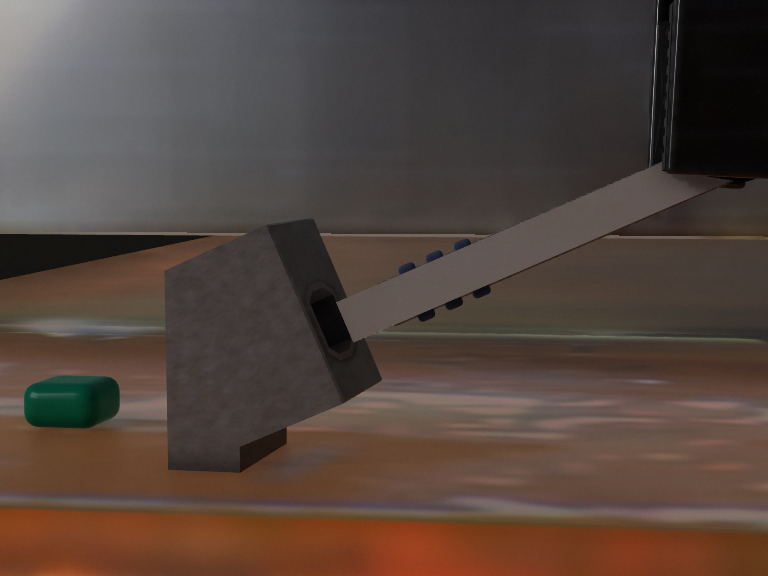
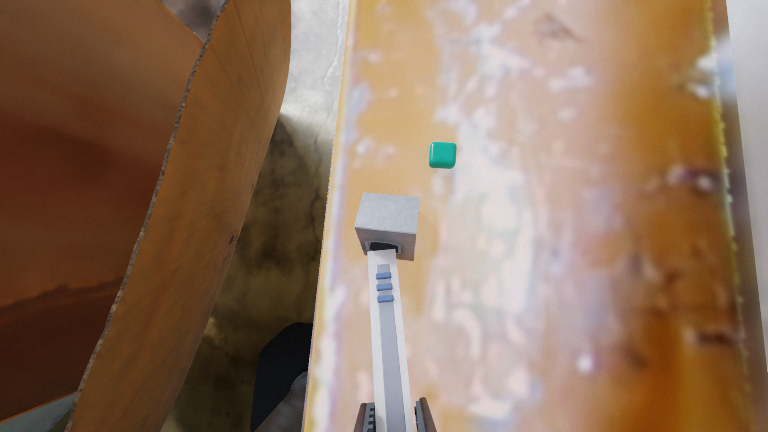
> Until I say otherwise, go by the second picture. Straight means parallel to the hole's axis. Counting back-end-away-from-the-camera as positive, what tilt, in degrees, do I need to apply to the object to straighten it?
2 degrees
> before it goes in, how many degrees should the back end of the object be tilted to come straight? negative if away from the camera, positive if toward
-2°
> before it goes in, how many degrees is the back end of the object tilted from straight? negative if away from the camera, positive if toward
+2°
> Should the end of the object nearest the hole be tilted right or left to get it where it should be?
right
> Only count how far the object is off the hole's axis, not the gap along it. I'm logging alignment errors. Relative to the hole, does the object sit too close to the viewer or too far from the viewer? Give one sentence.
It sits too far from the viewer.
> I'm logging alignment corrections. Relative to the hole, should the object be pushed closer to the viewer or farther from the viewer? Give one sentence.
It should be pushed closer to the viewer.
